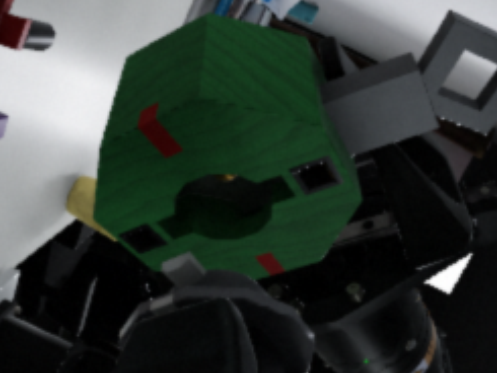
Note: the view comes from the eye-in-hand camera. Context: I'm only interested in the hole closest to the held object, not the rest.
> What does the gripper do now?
Swing the held object's rear end 8 degrees away from the viewer, pivoting on its leading end. Then guide it straight in.
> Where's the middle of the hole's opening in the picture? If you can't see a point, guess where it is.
(223, 209)
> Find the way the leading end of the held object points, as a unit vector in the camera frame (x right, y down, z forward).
[0.04, -0.77, 0.63]
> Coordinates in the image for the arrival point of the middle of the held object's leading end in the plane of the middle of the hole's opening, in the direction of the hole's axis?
(222, 209)
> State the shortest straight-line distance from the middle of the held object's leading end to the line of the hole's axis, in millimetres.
0.4
